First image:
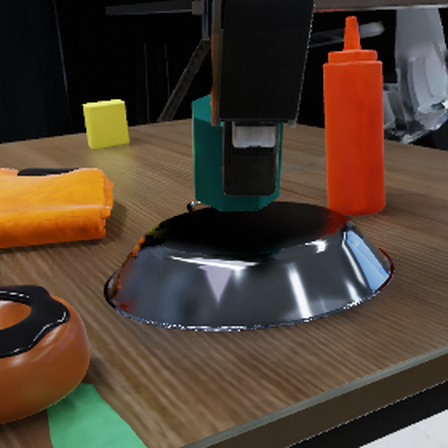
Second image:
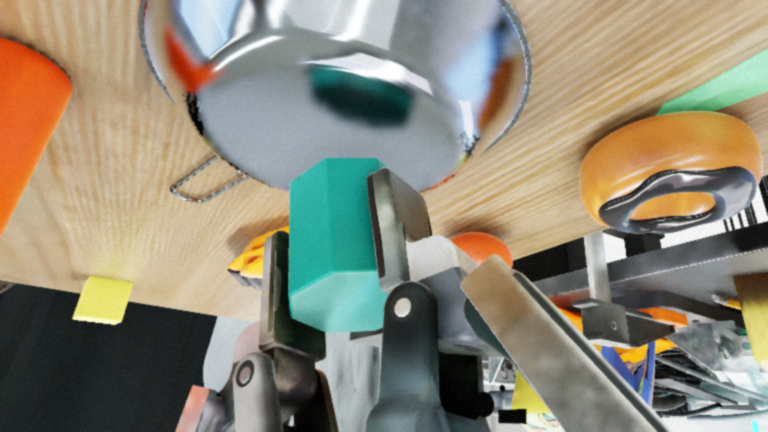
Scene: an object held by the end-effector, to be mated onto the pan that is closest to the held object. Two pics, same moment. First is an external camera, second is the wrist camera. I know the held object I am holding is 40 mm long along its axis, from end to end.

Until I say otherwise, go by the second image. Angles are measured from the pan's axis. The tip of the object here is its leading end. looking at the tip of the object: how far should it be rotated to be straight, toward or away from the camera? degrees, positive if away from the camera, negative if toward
-14.4°

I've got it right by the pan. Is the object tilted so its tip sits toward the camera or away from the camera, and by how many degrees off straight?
Tip away from the camera, 14.4°

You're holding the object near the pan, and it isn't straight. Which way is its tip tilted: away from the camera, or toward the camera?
away

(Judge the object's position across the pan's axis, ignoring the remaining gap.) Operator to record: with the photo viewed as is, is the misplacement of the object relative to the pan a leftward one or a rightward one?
Rightward

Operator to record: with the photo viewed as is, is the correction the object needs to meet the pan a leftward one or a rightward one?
Leftward

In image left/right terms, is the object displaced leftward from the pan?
No

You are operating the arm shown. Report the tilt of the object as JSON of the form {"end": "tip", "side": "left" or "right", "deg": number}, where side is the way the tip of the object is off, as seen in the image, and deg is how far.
{"end": "tip", "side": "left", "deg": 8.8}

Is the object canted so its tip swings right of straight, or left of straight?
Left
